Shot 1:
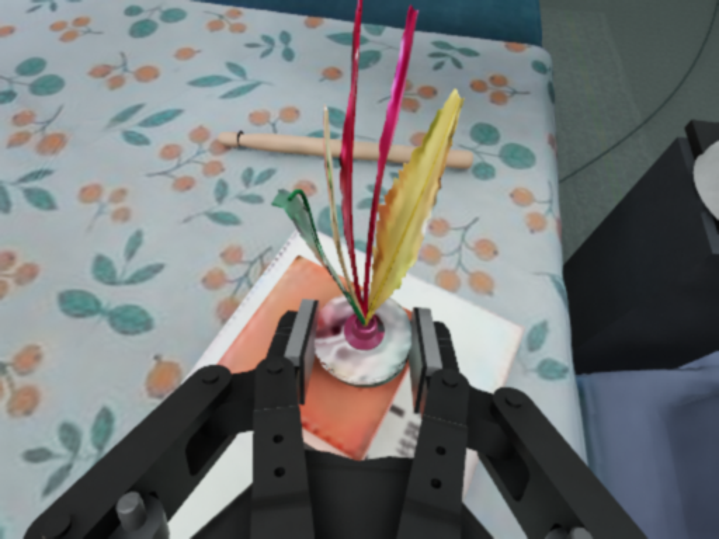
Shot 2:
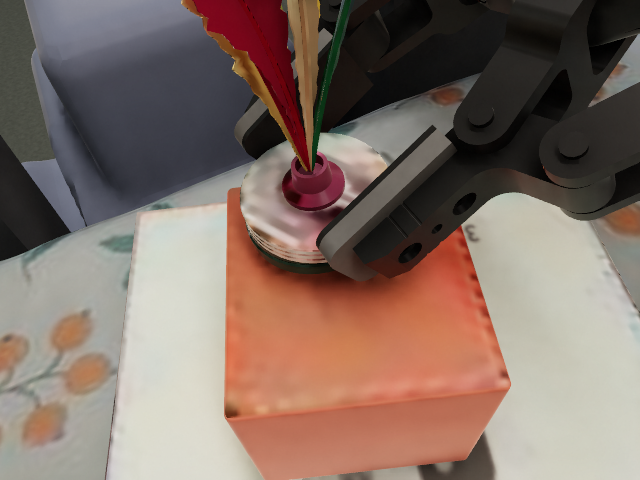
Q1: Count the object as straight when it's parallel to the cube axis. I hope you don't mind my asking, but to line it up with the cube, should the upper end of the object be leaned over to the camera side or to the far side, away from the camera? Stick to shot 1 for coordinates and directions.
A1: Camera side
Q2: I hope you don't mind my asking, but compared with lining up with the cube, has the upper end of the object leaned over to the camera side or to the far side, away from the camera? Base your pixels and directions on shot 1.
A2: Far side
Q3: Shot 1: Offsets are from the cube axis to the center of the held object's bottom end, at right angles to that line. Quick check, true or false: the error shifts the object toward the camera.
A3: True
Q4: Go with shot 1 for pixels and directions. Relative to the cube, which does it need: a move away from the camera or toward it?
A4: away
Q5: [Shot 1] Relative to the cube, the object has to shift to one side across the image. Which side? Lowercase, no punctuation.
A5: left
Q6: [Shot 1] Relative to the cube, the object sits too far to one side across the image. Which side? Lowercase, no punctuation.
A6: right
